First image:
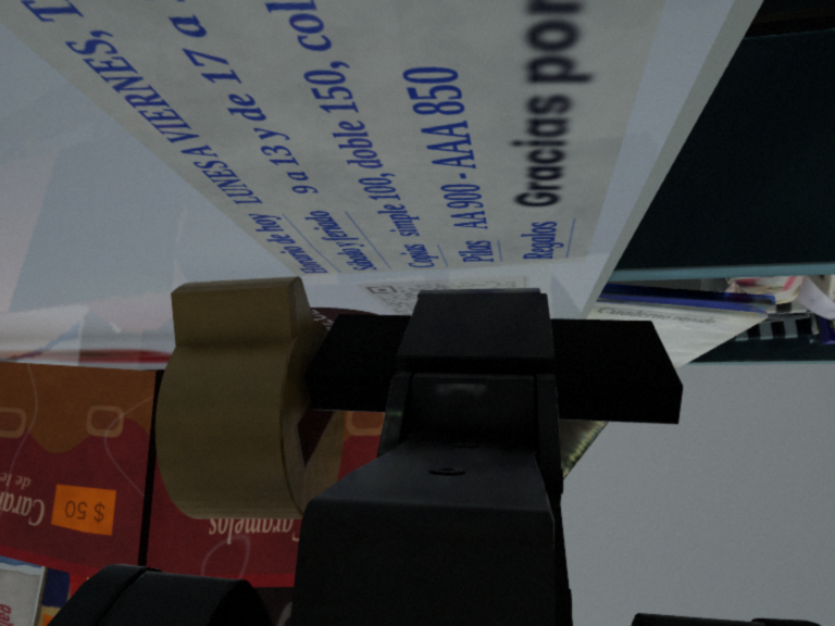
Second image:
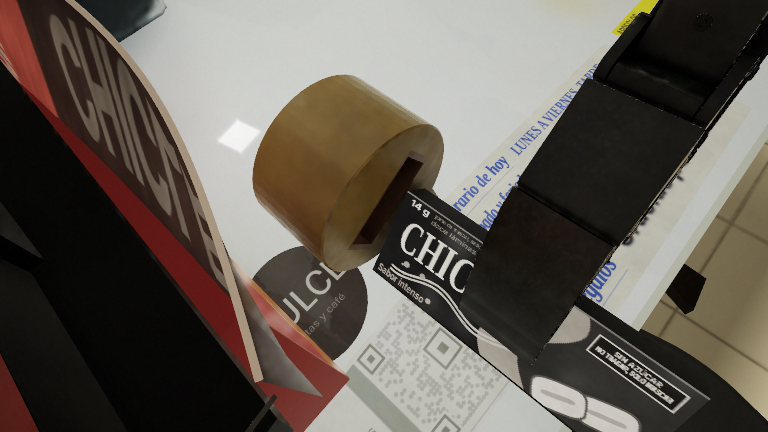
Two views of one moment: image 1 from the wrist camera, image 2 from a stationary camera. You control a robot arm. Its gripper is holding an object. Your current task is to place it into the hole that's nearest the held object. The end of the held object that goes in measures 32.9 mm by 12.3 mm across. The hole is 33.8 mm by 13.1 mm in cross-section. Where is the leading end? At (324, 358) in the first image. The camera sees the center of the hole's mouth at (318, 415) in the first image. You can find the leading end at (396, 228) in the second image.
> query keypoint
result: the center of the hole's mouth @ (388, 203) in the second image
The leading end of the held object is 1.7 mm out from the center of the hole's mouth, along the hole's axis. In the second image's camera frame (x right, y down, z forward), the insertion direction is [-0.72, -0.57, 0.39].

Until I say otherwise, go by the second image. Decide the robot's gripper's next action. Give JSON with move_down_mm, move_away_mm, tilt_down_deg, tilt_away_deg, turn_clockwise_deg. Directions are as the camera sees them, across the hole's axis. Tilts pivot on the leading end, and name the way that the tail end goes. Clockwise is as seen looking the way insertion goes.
{"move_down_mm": -4.9, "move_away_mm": -16.1, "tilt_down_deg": 2, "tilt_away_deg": 3, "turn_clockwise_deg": 11}

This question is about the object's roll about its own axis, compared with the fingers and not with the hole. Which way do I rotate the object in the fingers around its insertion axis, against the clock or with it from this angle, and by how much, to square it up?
With the clock, 9°
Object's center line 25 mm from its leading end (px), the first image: (406, 360)
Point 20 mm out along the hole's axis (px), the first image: (384, 414)
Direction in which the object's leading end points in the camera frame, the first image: [-0.99, -0.01, 0.17]
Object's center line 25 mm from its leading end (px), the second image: (451, 268)
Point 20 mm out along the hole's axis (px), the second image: (434, 239)
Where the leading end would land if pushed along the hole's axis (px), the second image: (393, 225)
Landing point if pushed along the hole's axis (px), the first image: (319, 359)

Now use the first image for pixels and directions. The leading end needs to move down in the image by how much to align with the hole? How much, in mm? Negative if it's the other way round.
16.8

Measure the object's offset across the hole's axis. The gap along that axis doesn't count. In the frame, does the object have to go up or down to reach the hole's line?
It has to go down in the frame.
